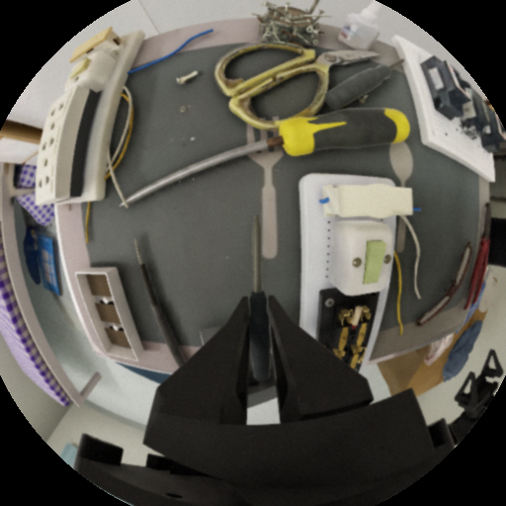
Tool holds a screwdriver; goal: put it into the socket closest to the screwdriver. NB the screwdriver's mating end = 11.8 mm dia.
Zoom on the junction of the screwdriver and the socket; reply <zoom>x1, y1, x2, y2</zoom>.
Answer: <zoom>200, 310, 300, 410</zoom>
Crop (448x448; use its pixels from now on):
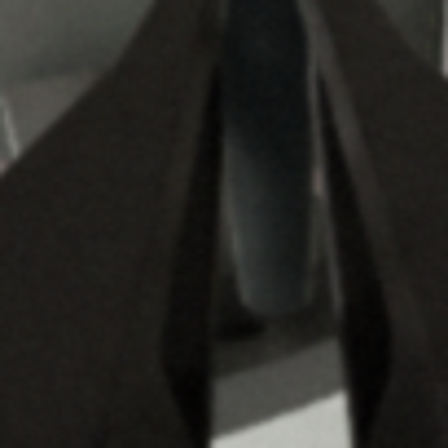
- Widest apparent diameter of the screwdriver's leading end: 63 px
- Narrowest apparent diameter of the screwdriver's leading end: 40 px
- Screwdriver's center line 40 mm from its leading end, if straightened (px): (269, 109)
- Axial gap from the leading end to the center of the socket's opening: 0.8 mm
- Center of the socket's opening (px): (231, 307)
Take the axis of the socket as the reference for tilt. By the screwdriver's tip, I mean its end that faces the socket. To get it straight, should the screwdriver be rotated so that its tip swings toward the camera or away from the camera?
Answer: Away from the camera
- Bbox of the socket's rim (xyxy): [186, 275, 277, 341]
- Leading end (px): (276, 302)
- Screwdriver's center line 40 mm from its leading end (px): (268, 84)
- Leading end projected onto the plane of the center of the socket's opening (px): (276, 305)
